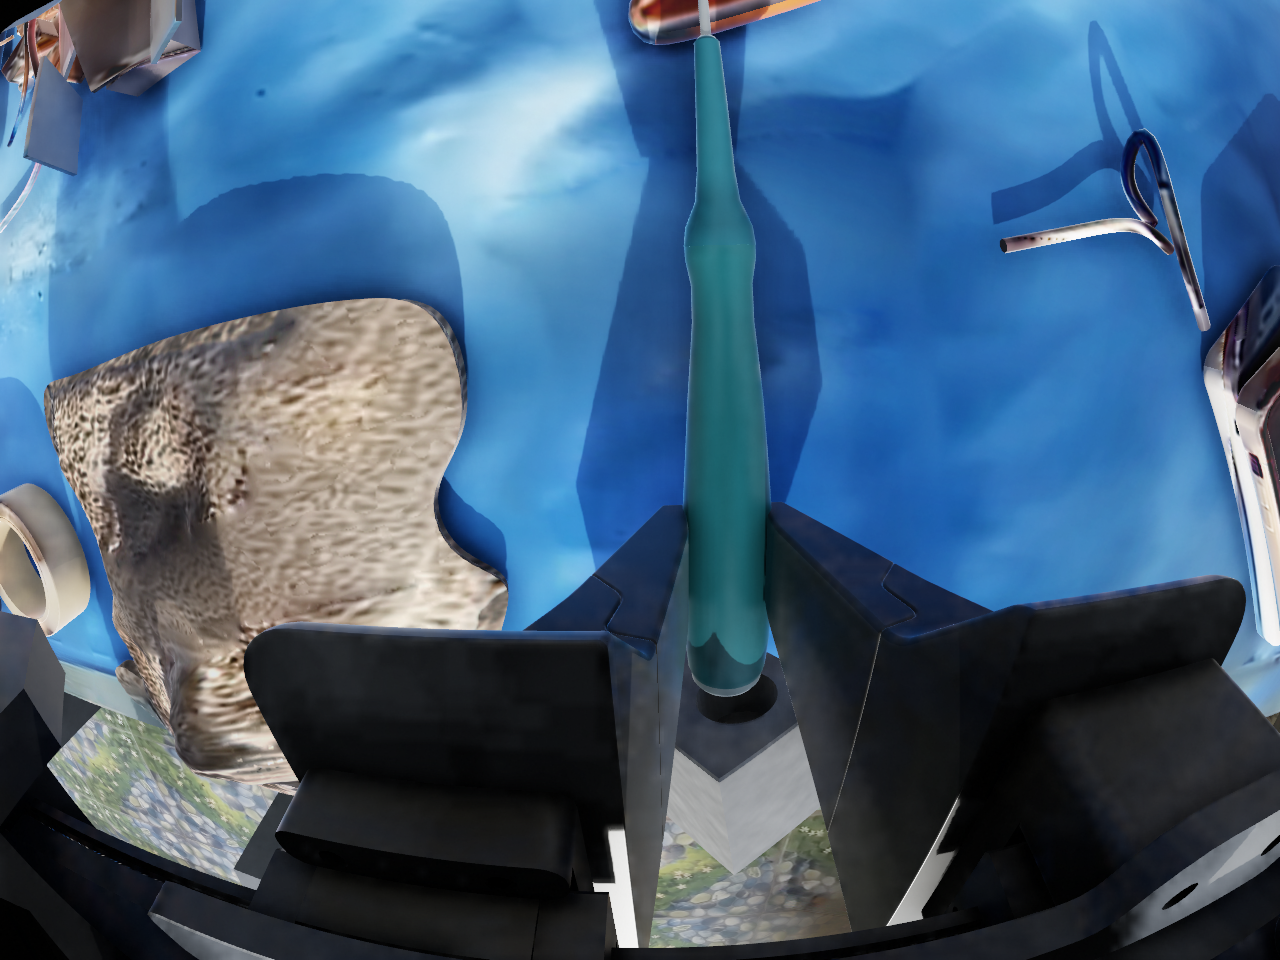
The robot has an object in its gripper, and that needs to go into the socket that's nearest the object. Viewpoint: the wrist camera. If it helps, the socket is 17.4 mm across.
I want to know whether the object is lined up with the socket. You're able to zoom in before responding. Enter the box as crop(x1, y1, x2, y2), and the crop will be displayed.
crop(510, 440, 880, 810)
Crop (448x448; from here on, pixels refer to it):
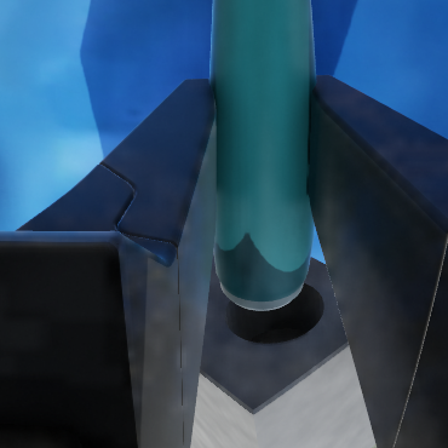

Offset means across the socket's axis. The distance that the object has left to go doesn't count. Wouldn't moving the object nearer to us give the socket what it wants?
No

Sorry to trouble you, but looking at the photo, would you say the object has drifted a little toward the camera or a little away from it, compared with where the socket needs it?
toward

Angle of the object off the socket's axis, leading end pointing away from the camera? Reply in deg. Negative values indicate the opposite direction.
+0.9

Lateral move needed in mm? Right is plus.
1.7 mm

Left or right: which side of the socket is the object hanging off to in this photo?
left

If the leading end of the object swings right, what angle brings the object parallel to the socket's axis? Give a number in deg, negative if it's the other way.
+7.1

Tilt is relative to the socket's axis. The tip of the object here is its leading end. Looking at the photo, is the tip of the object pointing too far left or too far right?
It's pointing too far left.
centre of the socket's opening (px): (274, 309)
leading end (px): (261, 291)
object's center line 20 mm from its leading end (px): (263, 188)
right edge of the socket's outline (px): (323, 301)
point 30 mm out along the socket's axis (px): (253, 162)
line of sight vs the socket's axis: 50.0°
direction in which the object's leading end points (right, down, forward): [0.06, 0.94, 0.34]
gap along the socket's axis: 7.5 mm
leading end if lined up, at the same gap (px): (269, 276)
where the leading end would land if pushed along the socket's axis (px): (266, 324)
